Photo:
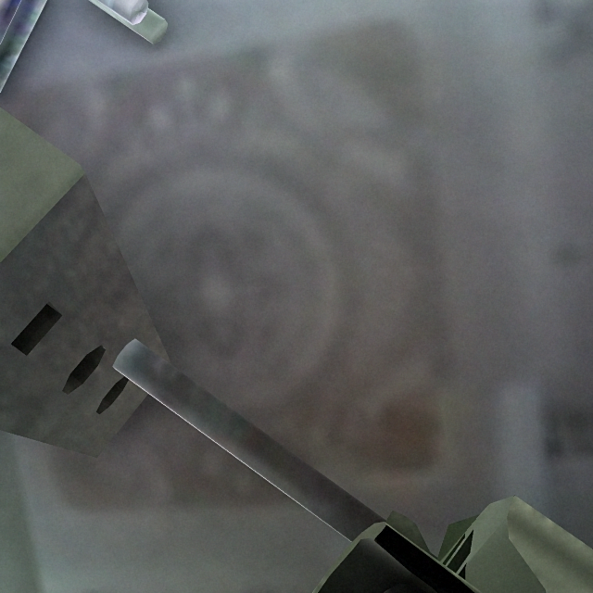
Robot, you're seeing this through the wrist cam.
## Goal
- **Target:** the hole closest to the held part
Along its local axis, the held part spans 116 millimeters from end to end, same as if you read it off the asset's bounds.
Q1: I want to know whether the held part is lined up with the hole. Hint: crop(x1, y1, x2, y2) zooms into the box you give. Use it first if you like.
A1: crop(50, 200, 420, 570)
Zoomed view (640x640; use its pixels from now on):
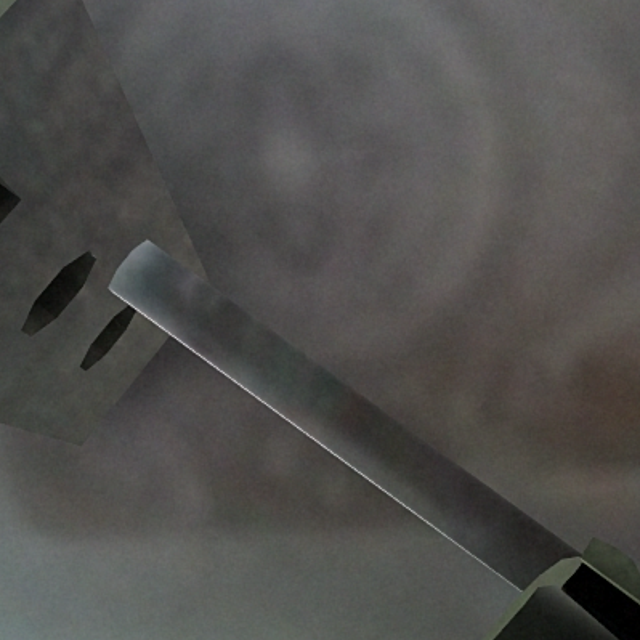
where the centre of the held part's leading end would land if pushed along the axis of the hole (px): (91, 237)
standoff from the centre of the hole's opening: 3.6 mm
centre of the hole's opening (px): (59, 293)
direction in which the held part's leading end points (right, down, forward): [-0.82, -0.57, 0.10]
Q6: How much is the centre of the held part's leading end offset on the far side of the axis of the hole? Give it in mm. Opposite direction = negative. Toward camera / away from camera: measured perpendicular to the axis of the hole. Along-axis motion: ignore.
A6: -3.1
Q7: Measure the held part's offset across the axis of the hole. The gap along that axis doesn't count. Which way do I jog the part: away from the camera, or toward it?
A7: away
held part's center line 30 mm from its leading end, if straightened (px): (459, 512)
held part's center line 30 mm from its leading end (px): (462, 508)
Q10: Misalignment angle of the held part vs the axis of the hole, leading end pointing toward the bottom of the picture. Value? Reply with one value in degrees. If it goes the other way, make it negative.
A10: +0.7
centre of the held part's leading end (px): (129, 265)
